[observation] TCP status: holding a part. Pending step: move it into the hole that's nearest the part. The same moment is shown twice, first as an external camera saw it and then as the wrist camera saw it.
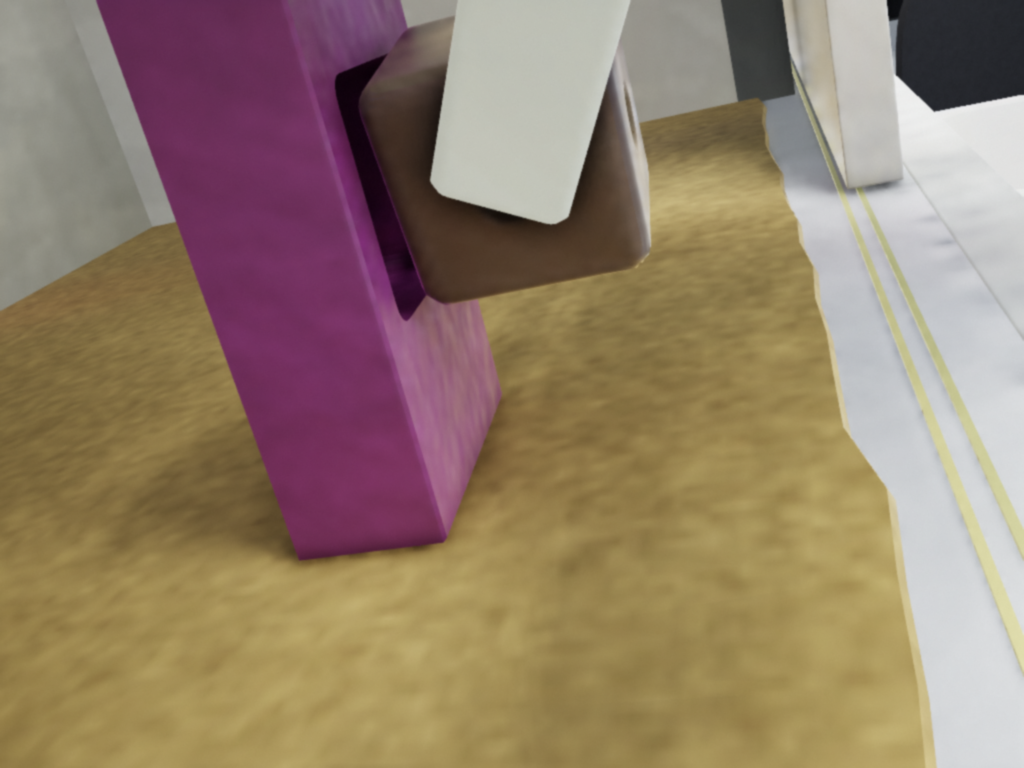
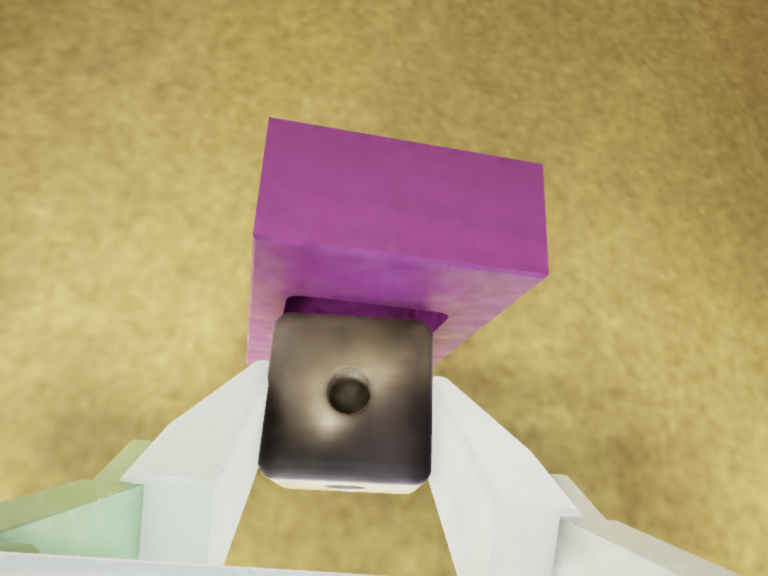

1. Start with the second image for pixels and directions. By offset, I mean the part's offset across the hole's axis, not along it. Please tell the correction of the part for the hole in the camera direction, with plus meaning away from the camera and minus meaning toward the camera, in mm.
+1.9 mm
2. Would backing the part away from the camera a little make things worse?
No
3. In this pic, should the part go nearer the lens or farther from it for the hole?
Farther
